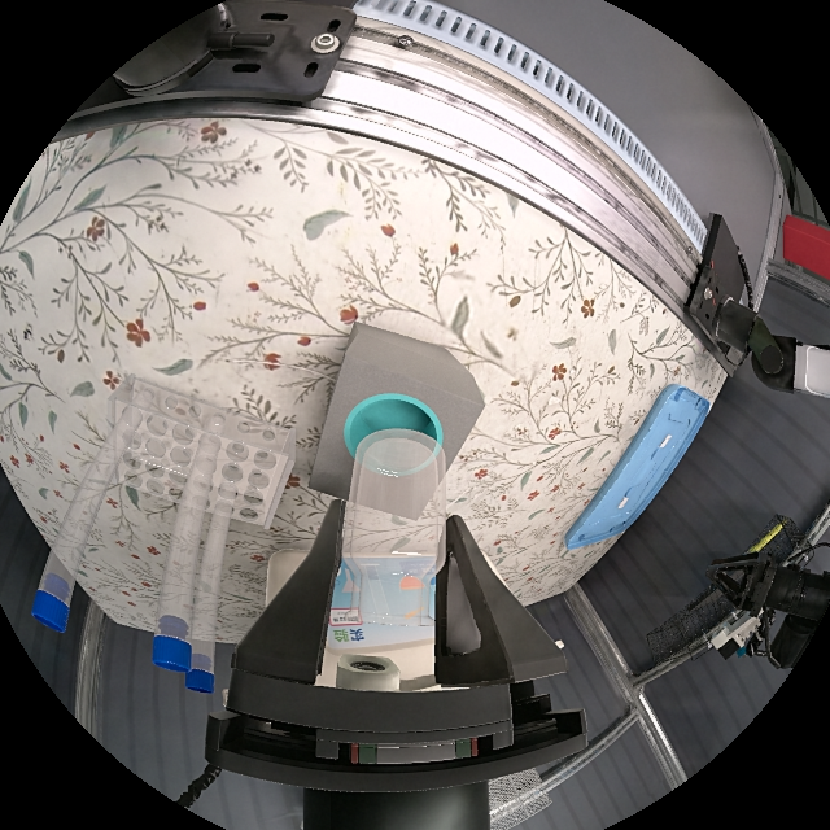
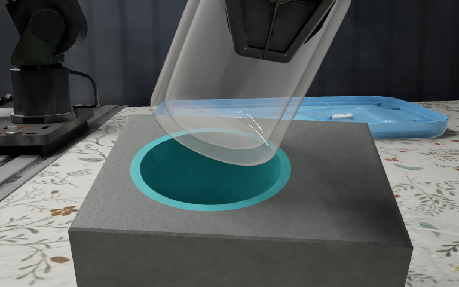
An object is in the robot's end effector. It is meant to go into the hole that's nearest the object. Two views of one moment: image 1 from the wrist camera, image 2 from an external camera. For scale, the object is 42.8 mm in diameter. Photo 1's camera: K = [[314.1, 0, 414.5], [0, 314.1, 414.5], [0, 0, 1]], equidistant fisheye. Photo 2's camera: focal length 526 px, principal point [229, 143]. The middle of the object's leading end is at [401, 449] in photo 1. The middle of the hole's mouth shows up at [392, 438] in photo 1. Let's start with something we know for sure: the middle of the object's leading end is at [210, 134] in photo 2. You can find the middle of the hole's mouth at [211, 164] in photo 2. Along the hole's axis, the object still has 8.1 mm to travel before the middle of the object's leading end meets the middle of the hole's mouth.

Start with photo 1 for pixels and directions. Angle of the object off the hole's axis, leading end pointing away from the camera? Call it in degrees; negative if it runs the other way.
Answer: -23
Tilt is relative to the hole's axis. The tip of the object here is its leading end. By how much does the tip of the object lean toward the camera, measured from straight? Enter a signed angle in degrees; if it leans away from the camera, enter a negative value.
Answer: 23°
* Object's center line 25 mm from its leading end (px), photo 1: [397, 497]
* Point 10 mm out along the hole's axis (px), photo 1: [391, 450]
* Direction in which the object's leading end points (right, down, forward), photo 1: [0.04, -0.79, 0.61]
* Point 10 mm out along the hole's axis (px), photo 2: [210, 136]
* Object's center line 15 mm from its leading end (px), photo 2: [228, 92]
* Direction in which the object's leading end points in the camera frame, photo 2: [-0.39, 0.85, 0.36]
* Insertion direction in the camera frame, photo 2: [-0.01, 0.88, 0.48]
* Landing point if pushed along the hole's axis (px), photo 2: [210, 156]
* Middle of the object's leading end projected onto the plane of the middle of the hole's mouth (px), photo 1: [401, 440]
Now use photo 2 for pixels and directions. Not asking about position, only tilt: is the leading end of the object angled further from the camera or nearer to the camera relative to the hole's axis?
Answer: Nearer
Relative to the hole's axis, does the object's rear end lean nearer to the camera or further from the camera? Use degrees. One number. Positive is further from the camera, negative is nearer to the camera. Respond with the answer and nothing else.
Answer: 5
